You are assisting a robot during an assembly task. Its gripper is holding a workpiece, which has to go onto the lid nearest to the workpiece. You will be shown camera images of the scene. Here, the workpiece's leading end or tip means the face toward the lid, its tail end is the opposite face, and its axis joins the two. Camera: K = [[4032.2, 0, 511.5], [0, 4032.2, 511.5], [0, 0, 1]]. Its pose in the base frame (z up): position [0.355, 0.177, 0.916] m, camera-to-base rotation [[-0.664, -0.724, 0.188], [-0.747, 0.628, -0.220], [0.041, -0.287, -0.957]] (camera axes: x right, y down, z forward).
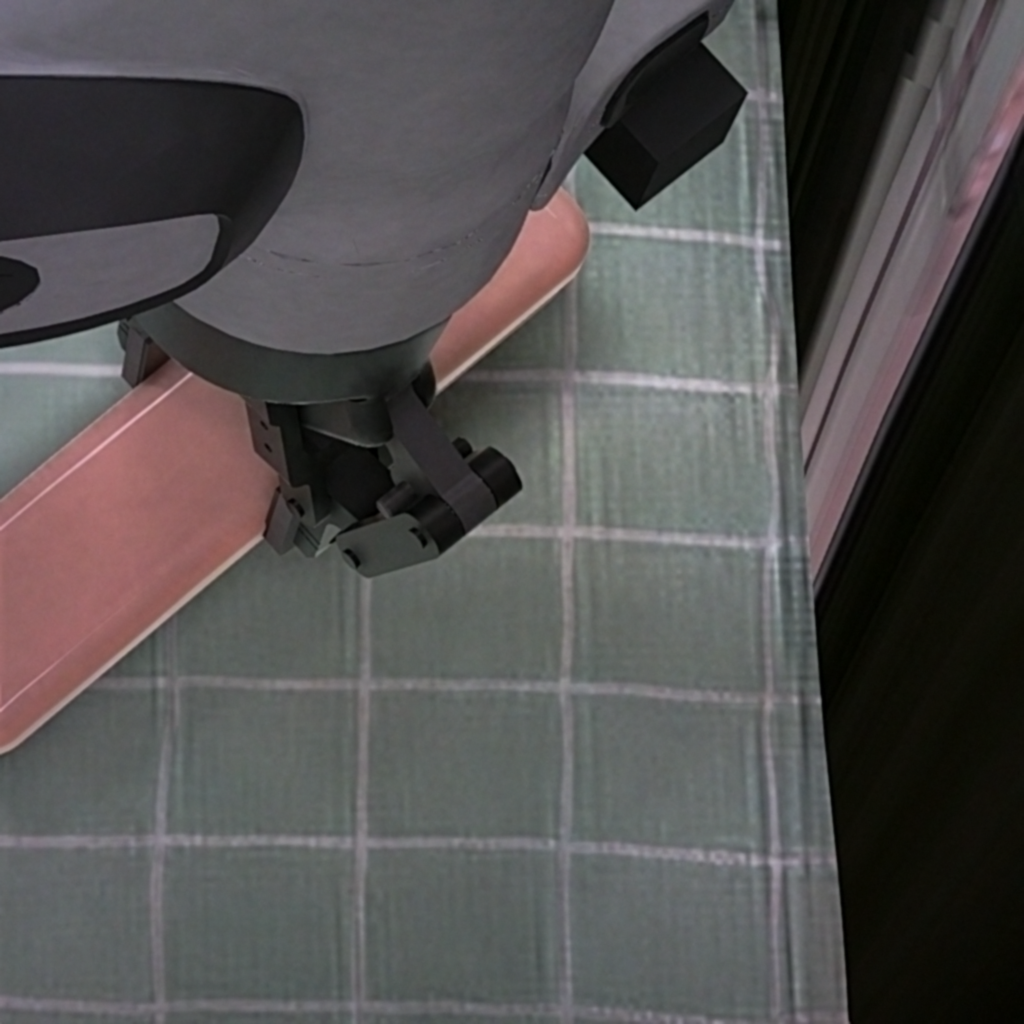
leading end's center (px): (236, 441)
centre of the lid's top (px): (215, 455)
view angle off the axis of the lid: 18°
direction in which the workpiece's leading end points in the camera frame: [-0.04, 0.22, 0.97]
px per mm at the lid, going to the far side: 4.0
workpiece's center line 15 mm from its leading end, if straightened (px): (235, 421)
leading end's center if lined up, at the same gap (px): (213, 438)
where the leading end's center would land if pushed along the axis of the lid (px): (238, 457)

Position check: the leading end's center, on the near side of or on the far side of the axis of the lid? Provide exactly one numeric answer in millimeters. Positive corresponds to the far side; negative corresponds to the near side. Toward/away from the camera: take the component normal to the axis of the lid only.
-1.0

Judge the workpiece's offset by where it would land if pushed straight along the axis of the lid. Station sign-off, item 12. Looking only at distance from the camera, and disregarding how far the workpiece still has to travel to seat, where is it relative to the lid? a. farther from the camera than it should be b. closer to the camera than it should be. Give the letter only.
b

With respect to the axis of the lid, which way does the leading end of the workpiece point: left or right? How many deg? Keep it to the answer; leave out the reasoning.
1° right

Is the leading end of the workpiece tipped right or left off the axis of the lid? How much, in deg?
1° right

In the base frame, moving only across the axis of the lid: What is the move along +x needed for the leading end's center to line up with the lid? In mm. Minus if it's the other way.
4.0

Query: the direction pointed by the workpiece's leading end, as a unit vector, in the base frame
[0.05, -0.05, -1.00]

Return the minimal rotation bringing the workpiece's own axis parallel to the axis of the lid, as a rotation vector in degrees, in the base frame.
[3, 3, 0]

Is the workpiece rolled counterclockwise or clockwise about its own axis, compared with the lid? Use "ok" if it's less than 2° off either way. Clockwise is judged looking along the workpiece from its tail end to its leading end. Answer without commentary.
ok

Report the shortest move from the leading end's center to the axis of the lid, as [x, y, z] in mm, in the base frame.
[4.0, 3.8, 0.0]

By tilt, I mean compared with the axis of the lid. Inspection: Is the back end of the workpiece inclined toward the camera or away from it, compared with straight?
The back end is inclined 4° toward the camera.

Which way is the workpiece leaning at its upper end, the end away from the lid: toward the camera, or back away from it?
Toward the camera
